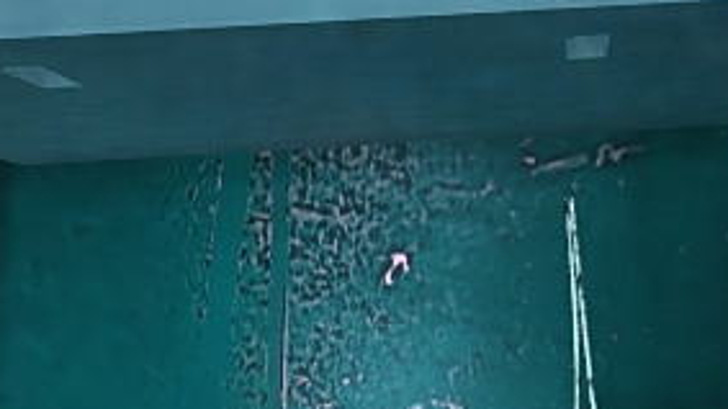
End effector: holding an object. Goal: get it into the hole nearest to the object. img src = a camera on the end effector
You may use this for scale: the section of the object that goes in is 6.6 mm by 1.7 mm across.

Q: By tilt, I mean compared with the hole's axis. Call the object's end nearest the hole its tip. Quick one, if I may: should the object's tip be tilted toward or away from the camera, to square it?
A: Toward
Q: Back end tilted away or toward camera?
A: toward
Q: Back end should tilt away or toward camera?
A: away
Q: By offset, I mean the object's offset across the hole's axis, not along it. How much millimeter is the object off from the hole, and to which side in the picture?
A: 3 mm to the left
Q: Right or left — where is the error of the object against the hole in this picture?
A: Left
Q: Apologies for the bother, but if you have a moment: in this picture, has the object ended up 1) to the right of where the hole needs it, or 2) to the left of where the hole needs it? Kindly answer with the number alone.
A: 2
